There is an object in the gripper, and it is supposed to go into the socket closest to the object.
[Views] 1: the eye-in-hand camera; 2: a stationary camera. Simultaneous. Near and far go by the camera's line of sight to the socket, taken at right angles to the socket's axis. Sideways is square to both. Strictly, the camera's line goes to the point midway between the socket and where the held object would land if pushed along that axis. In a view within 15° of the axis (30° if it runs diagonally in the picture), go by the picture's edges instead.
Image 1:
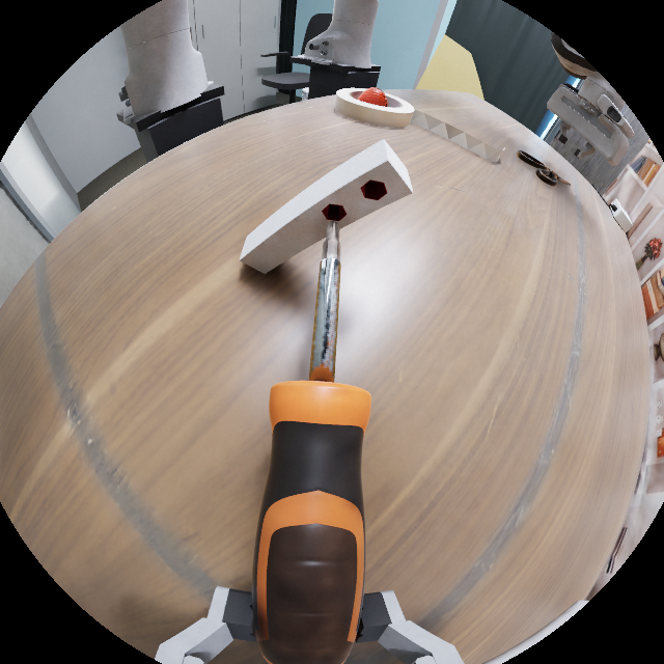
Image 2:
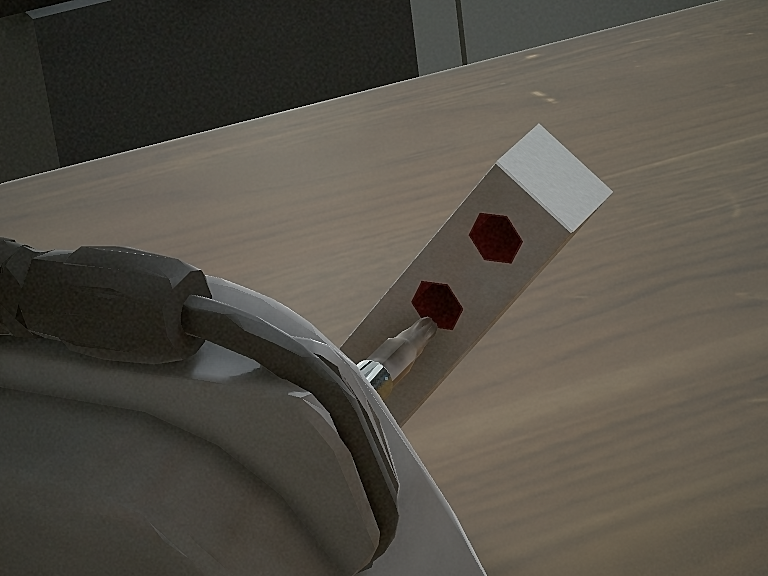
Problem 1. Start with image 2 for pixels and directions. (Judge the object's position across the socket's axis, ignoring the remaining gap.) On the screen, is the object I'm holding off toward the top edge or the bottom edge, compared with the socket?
bottom

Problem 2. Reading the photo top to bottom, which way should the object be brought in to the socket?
Toward the top

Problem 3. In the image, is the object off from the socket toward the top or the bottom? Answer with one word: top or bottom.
bottom
